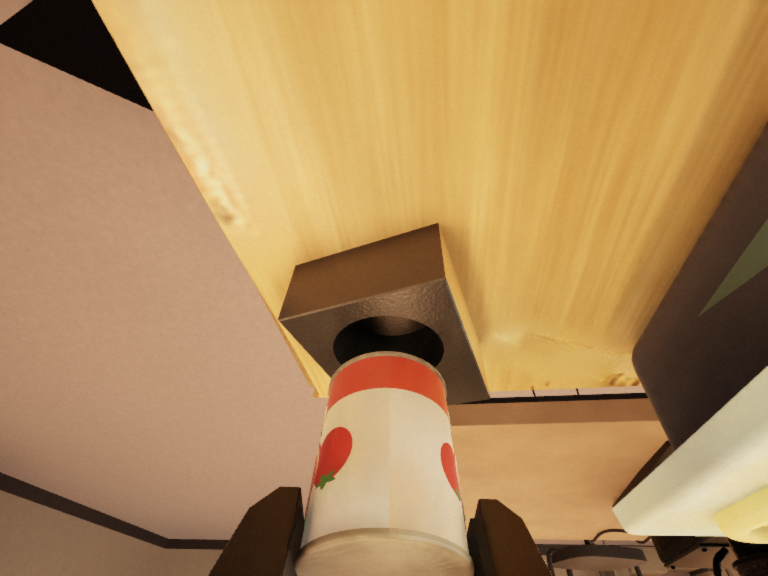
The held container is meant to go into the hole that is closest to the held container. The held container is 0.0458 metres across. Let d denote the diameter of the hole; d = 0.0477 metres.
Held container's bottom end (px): (387, 392)
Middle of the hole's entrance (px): (388, 352)
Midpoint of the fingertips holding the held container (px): (384, 520)
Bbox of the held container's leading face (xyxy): [329, 350, 446, 428]
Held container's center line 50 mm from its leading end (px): (384, 538)
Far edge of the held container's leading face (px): (386, 428)
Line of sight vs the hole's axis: 55 degrees
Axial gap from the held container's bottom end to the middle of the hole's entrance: 19 mm
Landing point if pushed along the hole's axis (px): (388, 351)
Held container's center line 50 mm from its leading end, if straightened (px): (382, 549)
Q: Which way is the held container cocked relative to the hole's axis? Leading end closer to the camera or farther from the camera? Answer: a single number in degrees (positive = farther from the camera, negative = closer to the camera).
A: 11
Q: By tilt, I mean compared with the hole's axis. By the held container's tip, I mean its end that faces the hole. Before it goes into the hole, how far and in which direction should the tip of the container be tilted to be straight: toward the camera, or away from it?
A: 11° toward the camera
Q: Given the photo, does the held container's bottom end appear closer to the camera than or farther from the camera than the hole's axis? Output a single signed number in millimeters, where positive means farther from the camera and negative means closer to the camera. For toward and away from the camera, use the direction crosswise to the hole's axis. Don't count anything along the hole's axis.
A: 0
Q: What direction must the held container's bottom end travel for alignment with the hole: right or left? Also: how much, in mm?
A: 0 mm
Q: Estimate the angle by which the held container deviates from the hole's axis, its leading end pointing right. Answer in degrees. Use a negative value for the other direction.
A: -1
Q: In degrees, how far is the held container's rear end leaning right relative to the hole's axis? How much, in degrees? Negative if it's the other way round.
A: 1
